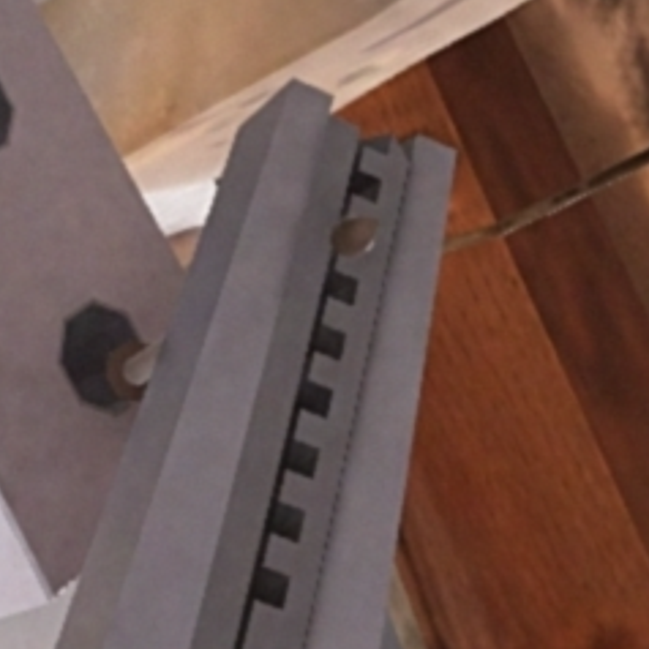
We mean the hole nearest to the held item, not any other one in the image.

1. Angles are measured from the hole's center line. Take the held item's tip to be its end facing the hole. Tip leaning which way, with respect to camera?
Away from the camera.
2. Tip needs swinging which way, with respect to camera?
Toward the camera.
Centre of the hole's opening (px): (104, 356)
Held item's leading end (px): (132, 372)
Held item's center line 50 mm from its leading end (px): (312, 261)
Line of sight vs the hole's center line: 39°
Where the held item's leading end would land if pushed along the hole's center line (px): (114, 381)
